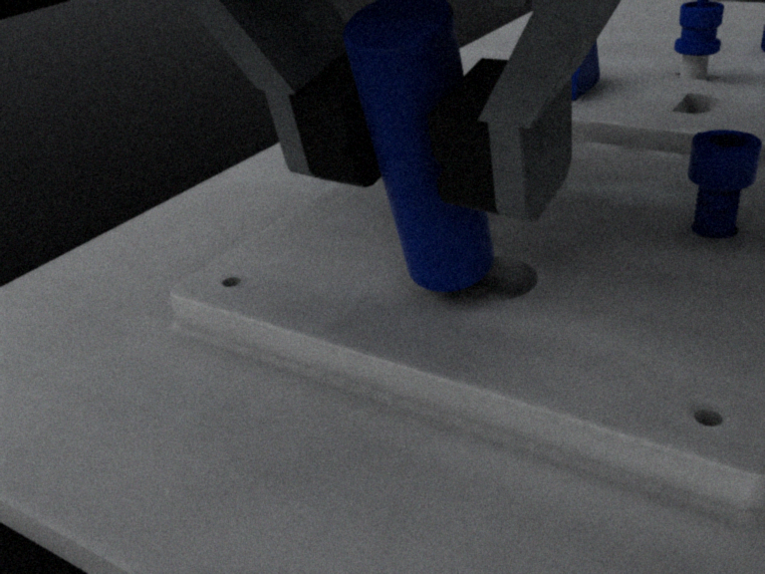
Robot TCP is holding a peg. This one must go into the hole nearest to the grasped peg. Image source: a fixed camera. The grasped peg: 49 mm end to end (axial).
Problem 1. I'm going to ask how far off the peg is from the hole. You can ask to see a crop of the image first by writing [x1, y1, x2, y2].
[180, 0, 640, 460]
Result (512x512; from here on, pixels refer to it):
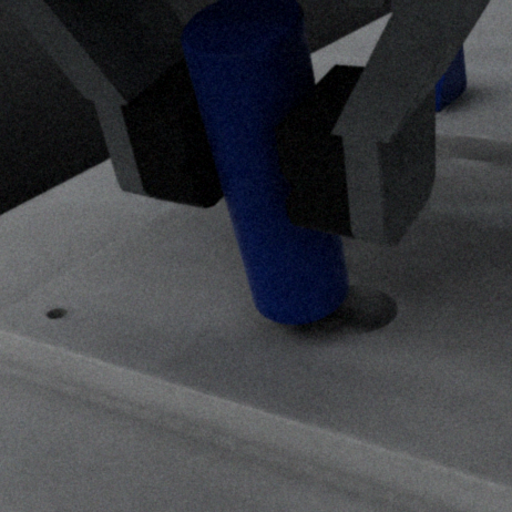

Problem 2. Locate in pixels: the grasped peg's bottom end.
(301,290)

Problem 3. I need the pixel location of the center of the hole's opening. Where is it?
(346,307)

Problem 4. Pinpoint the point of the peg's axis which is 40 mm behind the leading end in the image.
(254,82)

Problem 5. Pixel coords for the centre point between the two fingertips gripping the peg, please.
(275,203)

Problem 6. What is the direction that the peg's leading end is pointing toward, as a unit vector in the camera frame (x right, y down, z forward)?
[0.22, 0.68, 0.70]

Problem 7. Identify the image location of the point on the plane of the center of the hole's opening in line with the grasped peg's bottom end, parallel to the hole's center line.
(301,320)

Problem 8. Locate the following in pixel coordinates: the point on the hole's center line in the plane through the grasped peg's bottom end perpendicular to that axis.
(346,278)

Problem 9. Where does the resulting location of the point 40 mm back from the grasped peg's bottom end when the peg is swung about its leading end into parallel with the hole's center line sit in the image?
(294,46)

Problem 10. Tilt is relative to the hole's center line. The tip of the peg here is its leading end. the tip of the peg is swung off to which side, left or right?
right

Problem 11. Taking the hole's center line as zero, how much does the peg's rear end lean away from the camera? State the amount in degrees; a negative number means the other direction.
-17

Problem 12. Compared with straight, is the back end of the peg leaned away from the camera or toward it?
Toward the camera

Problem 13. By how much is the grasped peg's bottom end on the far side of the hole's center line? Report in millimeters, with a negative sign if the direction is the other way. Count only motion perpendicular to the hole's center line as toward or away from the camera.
-4.2

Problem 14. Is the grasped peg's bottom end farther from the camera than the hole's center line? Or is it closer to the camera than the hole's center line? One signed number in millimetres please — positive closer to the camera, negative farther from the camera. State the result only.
4.2
